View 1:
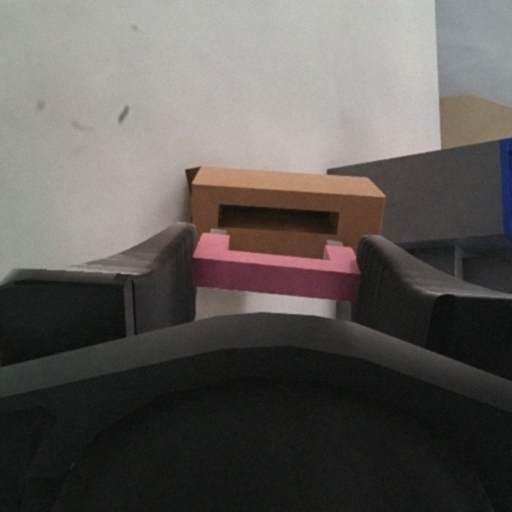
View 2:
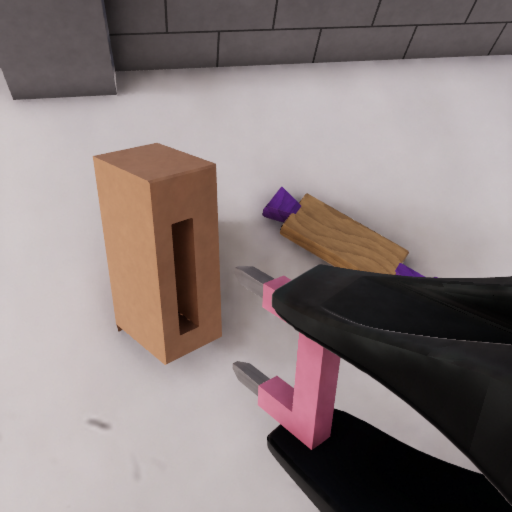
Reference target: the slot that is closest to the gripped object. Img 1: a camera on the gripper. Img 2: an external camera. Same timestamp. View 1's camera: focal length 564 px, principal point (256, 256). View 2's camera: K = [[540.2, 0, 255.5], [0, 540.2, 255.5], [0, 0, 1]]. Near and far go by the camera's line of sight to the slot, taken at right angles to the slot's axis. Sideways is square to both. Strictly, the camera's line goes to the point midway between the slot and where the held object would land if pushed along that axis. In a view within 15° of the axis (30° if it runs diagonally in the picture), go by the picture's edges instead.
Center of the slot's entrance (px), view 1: (278, 219)
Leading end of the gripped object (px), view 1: (275, 238)
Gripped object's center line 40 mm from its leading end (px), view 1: (276, 280)
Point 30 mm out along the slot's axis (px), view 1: (281, 243)
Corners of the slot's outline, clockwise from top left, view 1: (218, 204), (339, 212), (336, 234), (217, 226)
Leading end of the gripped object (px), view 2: (235, 319)
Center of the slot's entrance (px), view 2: (186, 278)
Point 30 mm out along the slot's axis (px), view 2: (241, 313)
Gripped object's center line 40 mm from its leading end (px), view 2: (328, 384)
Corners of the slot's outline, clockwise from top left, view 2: (171, 224), (192, 217), (198, 326), (179, 335)
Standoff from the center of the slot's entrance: 29 mm
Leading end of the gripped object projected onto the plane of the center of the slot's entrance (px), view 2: (183, 285)
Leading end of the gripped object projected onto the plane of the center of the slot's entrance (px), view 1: (273, 215)
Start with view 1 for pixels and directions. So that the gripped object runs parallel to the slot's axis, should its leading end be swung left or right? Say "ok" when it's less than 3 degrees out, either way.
ok
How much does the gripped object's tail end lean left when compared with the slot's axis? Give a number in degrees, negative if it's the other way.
1
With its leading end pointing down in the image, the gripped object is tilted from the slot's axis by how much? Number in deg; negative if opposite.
1
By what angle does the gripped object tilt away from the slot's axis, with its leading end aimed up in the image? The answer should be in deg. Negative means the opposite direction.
-1
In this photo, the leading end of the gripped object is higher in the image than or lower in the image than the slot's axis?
Higher
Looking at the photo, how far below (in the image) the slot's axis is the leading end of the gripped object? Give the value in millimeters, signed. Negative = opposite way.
-2
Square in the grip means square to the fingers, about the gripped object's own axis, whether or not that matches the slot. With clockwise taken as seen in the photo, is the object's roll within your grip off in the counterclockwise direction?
No
